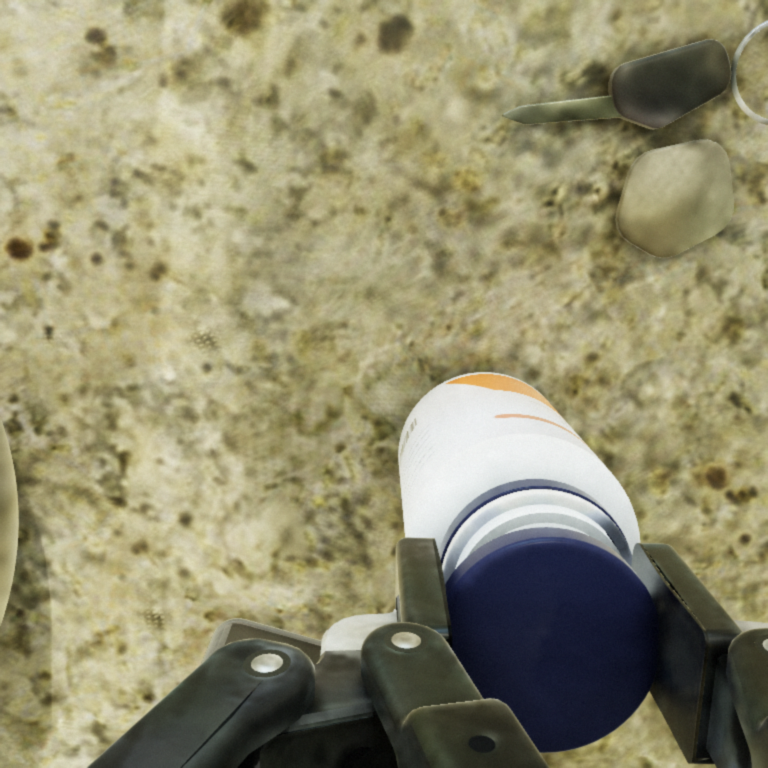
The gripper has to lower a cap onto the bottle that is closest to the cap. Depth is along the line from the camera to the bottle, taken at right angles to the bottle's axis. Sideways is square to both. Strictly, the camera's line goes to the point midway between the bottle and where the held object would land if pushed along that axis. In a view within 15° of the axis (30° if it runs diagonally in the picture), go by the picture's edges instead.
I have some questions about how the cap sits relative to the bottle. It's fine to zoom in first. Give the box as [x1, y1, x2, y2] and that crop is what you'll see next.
[340, 358, 750, 768]
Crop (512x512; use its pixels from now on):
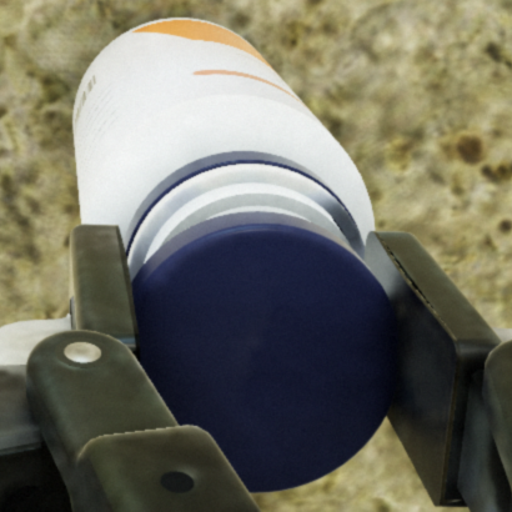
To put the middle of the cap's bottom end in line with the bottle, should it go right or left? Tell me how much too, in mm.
right, 2.8 mm
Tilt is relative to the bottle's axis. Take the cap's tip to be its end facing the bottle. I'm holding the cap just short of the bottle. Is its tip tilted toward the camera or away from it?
Away from the camera.
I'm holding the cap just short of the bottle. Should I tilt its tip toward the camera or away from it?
Toward the camera.
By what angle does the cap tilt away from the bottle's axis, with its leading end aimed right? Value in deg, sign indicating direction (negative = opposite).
-1.0
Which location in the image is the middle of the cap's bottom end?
(251, 343)
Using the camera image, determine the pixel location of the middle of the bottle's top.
(253, 296)
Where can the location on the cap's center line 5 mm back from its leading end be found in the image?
(258, 358)
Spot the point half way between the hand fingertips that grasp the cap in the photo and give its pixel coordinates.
(237, 286)
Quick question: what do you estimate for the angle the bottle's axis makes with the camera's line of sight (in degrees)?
26.5°
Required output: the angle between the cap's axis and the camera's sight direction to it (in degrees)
26.4°
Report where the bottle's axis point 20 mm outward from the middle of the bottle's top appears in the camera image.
(280, 360)
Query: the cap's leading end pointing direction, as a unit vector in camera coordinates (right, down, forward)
[-0.01, -0.15, 0.99]
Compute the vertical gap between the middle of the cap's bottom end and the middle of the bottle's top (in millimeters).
13.0 mm
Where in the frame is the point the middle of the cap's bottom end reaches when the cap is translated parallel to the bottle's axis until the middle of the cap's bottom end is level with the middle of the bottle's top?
(236, 303)
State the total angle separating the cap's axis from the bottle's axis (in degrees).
2.4°
